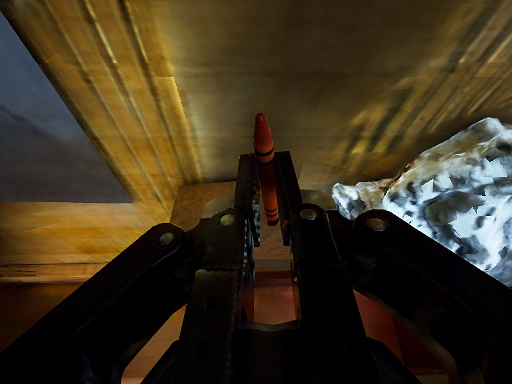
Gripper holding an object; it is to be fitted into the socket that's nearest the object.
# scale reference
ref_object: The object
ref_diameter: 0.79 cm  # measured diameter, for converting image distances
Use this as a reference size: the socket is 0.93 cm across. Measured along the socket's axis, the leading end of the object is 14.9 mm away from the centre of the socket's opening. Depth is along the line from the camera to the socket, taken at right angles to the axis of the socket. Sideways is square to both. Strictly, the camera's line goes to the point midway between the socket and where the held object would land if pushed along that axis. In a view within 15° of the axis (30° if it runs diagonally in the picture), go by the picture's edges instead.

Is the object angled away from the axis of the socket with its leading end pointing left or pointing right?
left
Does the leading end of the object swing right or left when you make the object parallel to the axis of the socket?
right
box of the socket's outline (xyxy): [265, 213, 278, 226]
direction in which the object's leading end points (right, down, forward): [0.10, 0.50, 0.86]
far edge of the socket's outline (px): [269, 214]
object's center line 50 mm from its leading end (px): [266, 171]
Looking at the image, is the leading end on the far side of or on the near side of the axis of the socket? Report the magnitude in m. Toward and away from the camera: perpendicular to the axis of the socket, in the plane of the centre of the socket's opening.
near side, 0.0053 m
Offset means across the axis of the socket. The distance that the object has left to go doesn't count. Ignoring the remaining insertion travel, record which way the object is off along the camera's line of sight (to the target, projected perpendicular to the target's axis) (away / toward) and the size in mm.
Toward, 5.3 mm
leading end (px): [271, 216]
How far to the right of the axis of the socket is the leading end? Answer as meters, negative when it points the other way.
+0.0011
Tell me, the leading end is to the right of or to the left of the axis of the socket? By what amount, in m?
right, 0.0011 m
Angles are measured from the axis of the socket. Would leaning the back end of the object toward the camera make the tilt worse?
Yes
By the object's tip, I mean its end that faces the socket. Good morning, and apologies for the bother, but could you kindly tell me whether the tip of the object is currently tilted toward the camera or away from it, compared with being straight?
Away
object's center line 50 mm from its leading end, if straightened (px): [247, 173]
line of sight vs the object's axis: 25 degrees
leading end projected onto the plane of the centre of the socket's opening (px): [277, 225]
